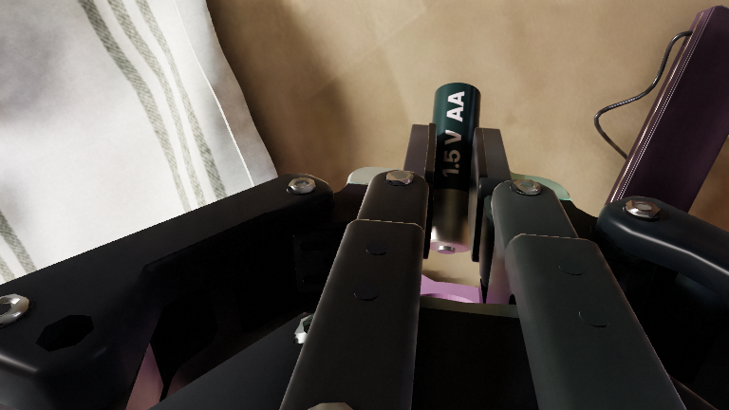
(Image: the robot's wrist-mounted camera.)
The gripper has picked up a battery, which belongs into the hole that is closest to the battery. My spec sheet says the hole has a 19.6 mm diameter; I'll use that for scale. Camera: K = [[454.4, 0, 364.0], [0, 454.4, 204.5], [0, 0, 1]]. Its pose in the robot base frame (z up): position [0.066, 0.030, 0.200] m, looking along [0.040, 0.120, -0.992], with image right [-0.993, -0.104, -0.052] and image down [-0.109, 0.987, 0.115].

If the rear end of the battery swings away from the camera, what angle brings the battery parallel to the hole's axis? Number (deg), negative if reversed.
-23
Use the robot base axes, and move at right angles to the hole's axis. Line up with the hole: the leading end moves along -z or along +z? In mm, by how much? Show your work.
Move right ≈ 0.4 mm, along [-0.99, -0.06, 0.14]
Move farther from the camera ≈ 5.1 mm, along [-0.14, -0.01, -0.99]
z: 0.4 × 0.14 + 5.1 × -0.99 = -5.0 mm
Answer: 5.0 mm -z
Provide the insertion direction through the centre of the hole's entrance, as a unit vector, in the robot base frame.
[-0.06, 1.00, 0.00]
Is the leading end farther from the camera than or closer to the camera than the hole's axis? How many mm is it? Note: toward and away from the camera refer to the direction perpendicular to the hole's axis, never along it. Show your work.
Leading end at (445, 252), hole at (443, 303)
Gap along the axis ≈ 16.5 mm
Pushed straight in, it lands at (441, 309)
Its miss has a component of 5.7 px closer to the camera
Scale that way ≈ 1.13 px/mm
Offset = 5.7 / 1.13 = 5.0 mm
Answer: 5.0 mm closer
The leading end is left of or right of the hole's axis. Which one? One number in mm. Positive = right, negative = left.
-0.4
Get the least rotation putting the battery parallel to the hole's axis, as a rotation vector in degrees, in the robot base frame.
[-23, -1, 4]
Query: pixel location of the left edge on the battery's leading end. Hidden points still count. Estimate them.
(421, 250)
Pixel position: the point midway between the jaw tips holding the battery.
(452, 161)
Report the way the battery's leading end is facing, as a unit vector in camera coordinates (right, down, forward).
[-0.12, 0.95, -0.28]
